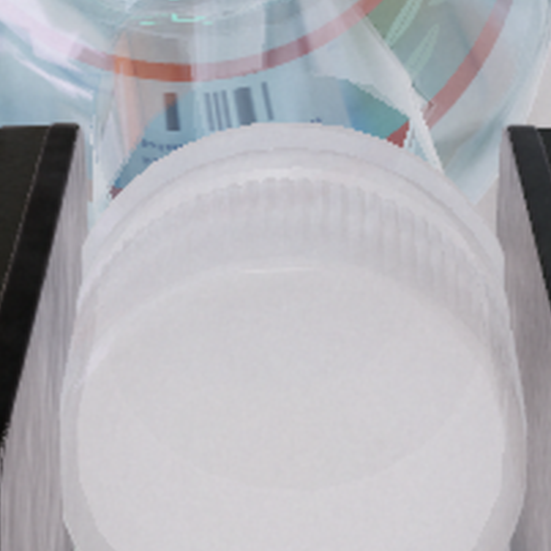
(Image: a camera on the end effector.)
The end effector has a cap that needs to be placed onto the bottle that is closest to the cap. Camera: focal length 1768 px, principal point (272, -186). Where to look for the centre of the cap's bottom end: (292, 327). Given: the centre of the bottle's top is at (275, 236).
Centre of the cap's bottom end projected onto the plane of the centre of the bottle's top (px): (278, 256)
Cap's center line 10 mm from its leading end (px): (290, 422)
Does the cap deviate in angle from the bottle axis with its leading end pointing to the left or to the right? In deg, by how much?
7° right
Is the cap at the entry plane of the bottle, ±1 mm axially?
No
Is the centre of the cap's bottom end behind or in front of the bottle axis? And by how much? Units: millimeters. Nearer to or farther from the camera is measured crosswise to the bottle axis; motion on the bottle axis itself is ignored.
1.5 mm behind
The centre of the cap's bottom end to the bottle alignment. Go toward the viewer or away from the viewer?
Toward
